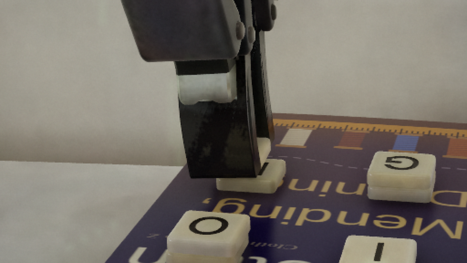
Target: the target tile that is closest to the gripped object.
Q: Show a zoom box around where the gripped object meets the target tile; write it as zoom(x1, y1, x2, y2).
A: zoom(130, 40, 320, 230)
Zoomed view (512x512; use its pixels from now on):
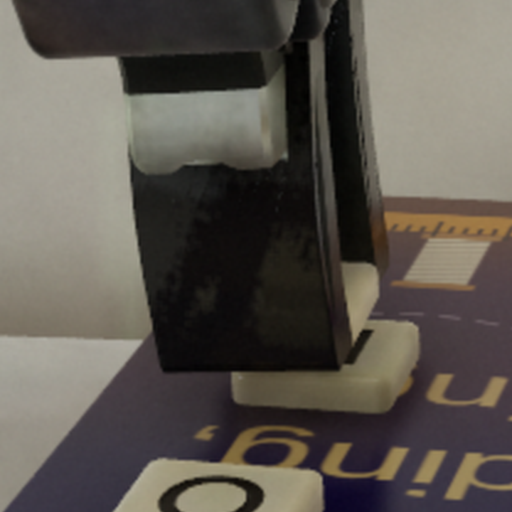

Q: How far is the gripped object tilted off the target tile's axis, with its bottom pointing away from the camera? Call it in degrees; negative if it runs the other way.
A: 0

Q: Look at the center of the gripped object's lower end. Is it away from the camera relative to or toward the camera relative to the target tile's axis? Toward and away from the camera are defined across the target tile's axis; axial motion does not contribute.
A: Away

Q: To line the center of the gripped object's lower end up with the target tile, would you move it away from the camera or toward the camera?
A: Toward

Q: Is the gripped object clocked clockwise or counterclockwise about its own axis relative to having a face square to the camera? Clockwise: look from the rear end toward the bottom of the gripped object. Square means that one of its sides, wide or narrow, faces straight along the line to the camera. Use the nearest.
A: Clockwise
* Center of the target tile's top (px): [326, 344]
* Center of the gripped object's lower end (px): [287, 320]
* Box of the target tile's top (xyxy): [226, 311, 422, 380]
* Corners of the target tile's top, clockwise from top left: [268, 311], [422, 319], [387, 380], [226, 370]
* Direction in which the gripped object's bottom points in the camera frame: [0.05, 0.94, 0.34]
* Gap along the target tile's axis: 2.7 mm
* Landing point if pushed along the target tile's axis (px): [288, 341]
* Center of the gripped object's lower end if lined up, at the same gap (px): [325, 323]
